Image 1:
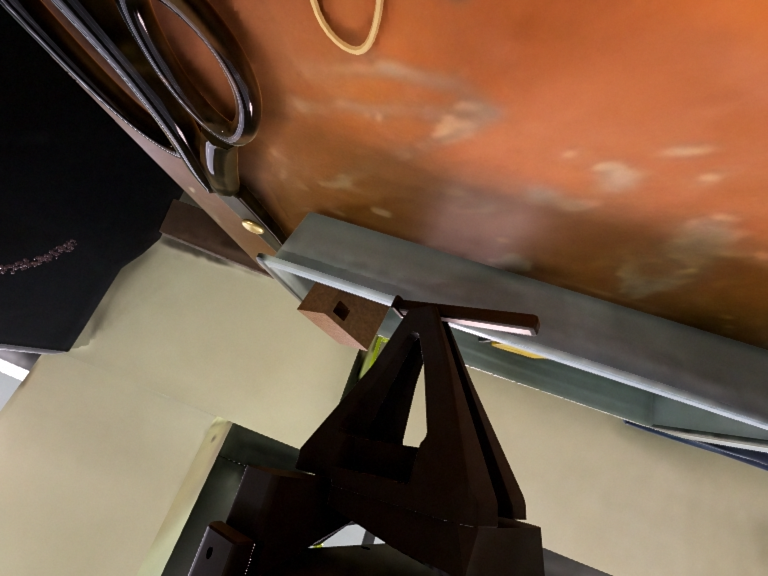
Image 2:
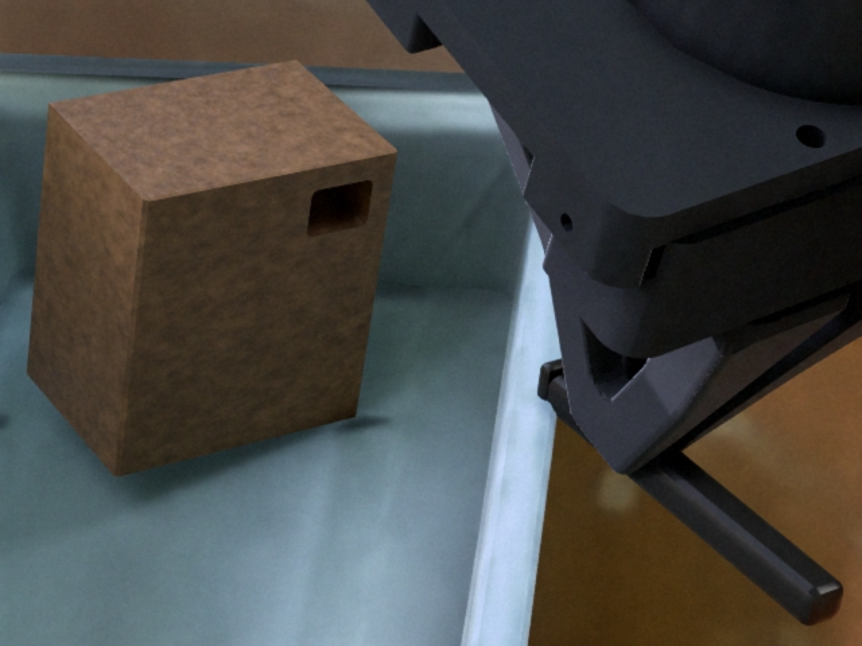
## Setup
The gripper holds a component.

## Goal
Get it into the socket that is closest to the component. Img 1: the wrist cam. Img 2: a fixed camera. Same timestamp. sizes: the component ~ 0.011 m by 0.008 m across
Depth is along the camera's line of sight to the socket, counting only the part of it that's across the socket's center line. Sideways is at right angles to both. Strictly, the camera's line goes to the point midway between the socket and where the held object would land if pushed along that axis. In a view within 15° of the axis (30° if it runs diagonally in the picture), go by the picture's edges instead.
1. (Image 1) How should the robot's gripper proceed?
Shift the component 6 mm down in the image and 7 mm farther from the camera. Then push it straight in.
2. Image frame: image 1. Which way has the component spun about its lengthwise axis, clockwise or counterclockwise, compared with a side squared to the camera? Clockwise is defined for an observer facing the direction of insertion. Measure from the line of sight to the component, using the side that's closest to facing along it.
Clockwise
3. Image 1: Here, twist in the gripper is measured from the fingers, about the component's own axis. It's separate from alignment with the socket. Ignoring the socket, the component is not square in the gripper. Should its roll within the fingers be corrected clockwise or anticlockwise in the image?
Anticlockwise
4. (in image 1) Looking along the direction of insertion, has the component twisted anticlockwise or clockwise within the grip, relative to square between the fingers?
clockwise
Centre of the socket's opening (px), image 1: (341, 310)
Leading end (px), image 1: (397, 306)
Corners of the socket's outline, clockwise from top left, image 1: (339, 299), (350, 310), (343, 321), (332, 311)
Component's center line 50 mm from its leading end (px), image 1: (488, 318)
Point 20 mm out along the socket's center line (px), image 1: (361, 313)
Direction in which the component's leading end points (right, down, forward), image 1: [-0.70, -0.06, 0.71]
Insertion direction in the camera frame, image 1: [-0.73, -0.03, 0.68]
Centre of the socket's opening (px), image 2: (339, 208)
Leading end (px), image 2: (562, 375)
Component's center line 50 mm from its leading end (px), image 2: (758, 537)
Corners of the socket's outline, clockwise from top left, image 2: (312, 191), (373, 178), (366, 225), (306, 238)
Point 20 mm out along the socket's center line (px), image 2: (402, 266)
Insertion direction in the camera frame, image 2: [-0.54, -0.52, 0.66]
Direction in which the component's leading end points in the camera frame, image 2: [-0.56, -0.48, 0.68]
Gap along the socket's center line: 55 mm
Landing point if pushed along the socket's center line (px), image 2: (383, 208)
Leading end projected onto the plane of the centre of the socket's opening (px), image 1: (334, 300)
